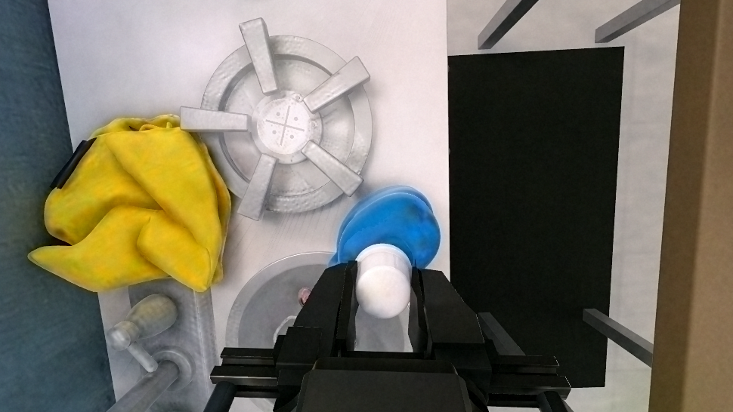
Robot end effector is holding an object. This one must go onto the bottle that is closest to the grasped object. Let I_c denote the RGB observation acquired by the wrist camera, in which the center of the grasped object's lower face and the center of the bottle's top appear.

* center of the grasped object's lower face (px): (382, 271)
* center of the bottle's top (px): (395, 259)
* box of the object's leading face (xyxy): [353, 243, 411, 299]
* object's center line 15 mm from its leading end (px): (382, 284)
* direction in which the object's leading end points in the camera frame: [0.04, -0.13, 0.99]
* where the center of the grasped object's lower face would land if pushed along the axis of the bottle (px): (382, 271)
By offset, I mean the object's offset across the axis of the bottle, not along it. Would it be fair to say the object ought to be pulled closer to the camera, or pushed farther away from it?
pulled
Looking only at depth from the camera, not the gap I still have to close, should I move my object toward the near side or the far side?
Toward the near side.
